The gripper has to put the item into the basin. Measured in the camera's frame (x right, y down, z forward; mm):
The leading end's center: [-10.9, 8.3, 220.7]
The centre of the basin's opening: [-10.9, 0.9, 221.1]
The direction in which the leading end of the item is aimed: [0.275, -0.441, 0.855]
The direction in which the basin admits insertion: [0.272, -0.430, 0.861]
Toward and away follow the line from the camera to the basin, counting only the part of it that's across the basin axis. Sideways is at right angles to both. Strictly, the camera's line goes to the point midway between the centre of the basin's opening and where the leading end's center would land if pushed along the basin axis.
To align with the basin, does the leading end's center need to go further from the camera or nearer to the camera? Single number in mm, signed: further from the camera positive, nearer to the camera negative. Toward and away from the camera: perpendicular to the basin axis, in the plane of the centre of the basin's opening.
-4.9

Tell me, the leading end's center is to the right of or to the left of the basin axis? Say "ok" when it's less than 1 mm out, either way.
Right

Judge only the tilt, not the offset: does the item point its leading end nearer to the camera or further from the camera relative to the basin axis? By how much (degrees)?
0.7° nearer
